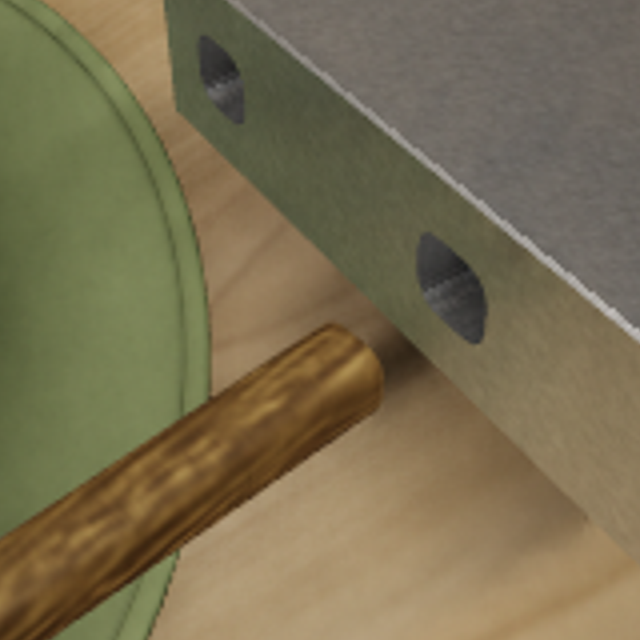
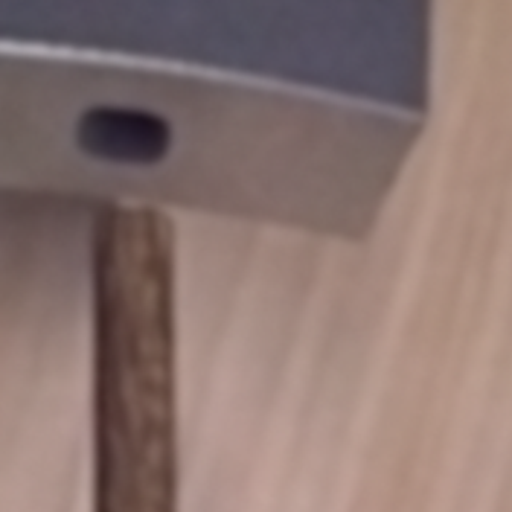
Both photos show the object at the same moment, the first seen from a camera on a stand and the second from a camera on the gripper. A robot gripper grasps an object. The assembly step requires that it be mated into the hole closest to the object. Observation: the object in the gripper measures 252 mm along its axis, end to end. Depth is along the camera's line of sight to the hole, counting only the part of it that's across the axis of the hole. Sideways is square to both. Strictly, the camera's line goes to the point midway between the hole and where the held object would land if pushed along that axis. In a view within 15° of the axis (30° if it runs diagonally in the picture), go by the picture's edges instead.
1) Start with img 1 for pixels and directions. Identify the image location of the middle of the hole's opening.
[450, 288]
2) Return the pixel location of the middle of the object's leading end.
[357, 362]
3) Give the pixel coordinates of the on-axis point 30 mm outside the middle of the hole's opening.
[152, 448]
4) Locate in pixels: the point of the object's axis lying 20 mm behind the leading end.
[162, 494]
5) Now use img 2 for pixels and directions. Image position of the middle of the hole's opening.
[123, 136]
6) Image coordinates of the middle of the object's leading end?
[132, 224]
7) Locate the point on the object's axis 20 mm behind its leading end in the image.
[133, 396]
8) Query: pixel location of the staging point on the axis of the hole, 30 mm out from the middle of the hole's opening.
[82, 378]
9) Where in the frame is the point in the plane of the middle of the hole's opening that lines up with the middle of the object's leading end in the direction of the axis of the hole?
[147, 137]
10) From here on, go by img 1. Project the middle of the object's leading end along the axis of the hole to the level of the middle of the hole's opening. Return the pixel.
[468, 301]
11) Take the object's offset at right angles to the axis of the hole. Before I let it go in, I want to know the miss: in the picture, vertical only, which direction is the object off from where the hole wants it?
Down
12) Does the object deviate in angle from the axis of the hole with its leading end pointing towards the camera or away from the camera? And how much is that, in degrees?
5.1 degrees away
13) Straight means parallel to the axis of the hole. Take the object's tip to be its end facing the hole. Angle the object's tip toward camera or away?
toward
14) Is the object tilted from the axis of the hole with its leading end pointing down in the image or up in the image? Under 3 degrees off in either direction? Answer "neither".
Up
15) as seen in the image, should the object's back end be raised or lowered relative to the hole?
it should be raised.
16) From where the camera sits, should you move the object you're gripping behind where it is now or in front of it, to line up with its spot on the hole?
Behind
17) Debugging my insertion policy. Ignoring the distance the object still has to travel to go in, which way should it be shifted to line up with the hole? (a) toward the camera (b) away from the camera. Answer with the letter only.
b
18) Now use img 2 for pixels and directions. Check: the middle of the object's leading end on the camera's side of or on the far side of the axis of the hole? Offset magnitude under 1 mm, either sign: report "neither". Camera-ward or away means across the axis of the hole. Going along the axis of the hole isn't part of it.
neither
